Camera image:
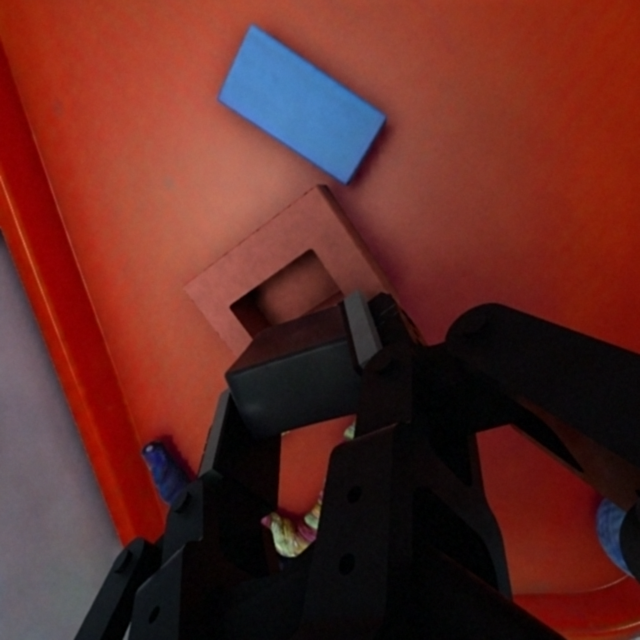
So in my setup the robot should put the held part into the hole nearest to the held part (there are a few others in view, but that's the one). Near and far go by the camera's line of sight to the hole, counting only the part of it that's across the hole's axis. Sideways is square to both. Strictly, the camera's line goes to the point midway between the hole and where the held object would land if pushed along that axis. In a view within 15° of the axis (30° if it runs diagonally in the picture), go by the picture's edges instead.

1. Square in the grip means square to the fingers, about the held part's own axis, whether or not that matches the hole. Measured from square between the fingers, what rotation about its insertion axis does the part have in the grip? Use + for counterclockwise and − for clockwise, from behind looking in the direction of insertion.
-19°
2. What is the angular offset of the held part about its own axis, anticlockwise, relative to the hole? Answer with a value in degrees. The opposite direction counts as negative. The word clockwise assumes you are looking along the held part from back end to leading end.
-15
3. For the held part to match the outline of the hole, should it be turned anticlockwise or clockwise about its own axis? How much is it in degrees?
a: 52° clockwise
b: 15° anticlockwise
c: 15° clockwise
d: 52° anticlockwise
b
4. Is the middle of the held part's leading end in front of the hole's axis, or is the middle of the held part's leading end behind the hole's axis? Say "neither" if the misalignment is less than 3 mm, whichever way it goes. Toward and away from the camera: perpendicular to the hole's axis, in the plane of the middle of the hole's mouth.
neither
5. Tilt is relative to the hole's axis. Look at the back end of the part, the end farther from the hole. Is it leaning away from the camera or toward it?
Toward it
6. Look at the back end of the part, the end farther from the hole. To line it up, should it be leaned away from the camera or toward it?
Away
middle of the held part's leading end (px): (321, 340)
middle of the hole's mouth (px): (285, 302)
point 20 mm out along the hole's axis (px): (273, 316)
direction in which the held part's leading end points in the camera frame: [0.13, -0.27, 0.95]
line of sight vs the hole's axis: 20°
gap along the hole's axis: 14.9 mm
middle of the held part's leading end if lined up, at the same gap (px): (276, 312)
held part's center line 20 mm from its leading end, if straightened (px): (313, 361)
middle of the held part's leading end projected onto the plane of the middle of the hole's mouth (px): (326, 328)
